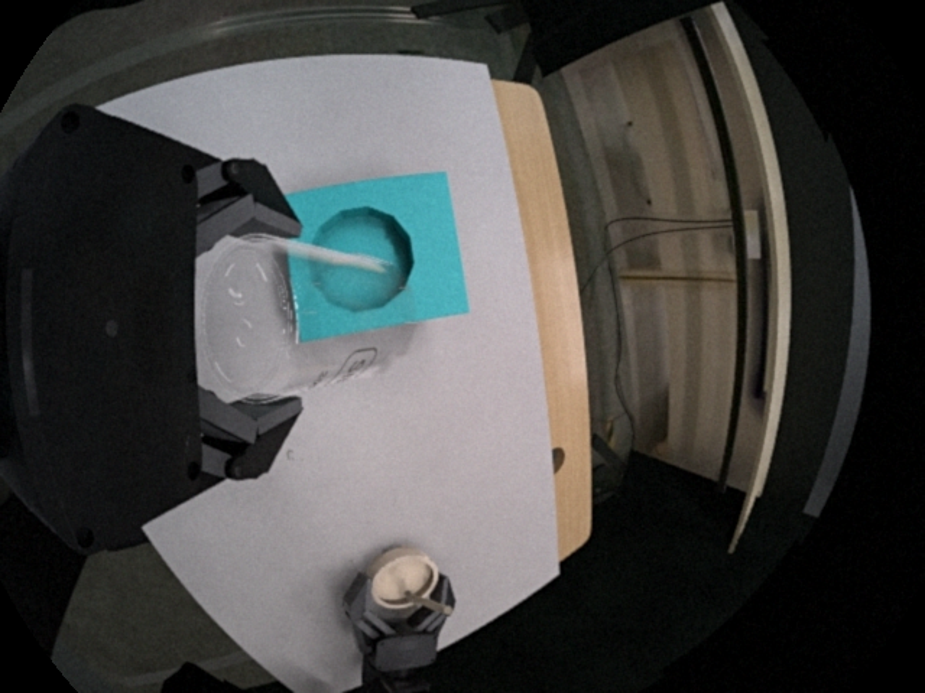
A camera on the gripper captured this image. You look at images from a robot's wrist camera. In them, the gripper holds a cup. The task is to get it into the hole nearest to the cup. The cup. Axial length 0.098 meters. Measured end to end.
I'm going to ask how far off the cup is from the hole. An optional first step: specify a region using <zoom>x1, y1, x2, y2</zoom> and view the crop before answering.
<zoom>240, 150, 650, 560</zoom>
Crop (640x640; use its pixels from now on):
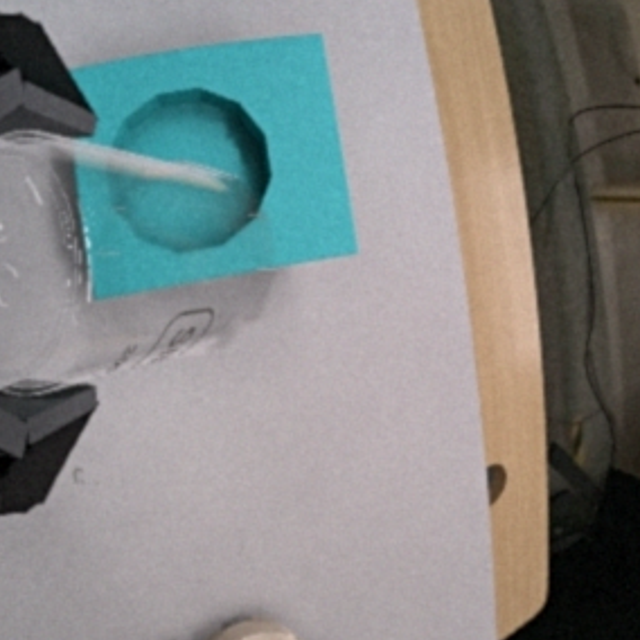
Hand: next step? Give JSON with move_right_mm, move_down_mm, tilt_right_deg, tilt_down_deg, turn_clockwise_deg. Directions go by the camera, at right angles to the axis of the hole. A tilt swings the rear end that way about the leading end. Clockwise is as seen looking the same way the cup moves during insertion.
{"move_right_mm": -3.7, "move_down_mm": -42.1, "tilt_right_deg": 31, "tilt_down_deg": -1, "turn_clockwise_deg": 0}
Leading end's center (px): (192, 259)
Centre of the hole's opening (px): (187, 168)
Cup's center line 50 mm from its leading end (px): (109, 260)
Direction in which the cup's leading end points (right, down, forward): [0.30, -0.08, 0.95]
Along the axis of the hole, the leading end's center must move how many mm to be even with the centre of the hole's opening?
Hard to tell from nearly end-on: about 2 to 29 mm. A look from the side would settle it.
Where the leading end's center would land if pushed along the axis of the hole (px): (194, 261)
